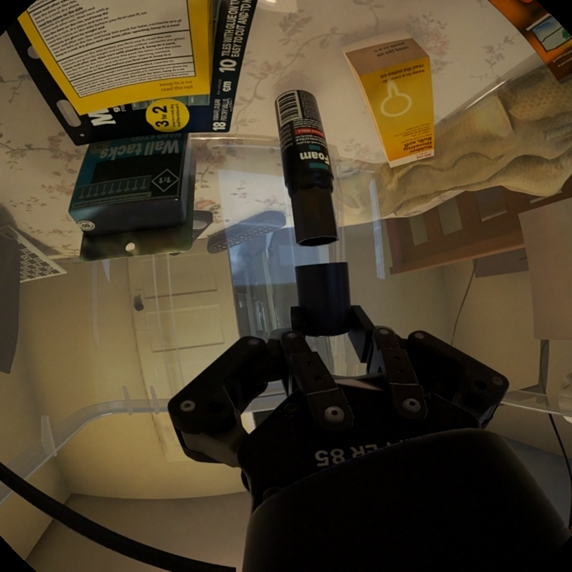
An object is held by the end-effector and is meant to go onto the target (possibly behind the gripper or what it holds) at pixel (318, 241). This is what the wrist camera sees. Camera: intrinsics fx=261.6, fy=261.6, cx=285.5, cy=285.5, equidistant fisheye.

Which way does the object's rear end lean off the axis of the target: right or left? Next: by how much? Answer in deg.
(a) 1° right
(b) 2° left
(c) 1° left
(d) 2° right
b
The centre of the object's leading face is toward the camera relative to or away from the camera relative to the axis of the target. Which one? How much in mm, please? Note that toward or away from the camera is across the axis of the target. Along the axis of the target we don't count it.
Unclear from this view: somewhere between 3.0 mm toward and 10.0 mm away. A closer look or another angle would help.
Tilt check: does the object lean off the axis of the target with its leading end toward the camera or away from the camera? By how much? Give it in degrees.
toward, 6°
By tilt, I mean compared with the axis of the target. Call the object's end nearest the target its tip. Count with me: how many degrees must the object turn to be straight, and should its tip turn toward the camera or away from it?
6 degrees, away from the camera.
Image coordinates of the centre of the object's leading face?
[321, 264]
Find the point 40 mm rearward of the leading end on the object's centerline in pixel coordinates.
[325, 325]
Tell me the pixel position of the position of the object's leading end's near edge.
[320, 263]
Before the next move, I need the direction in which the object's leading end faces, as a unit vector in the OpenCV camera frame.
[-0.09, -1.00, -0.05]
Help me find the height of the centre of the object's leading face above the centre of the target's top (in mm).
15.2 mm
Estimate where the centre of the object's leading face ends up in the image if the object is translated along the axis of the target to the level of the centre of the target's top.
[318, 241]
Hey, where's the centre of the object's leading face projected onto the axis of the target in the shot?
[321, 264]
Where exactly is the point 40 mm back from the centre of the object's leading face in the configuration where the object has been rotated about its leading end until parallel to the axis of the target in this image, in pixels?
[328, 326]
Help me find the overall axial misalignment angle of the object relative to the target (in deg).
7°
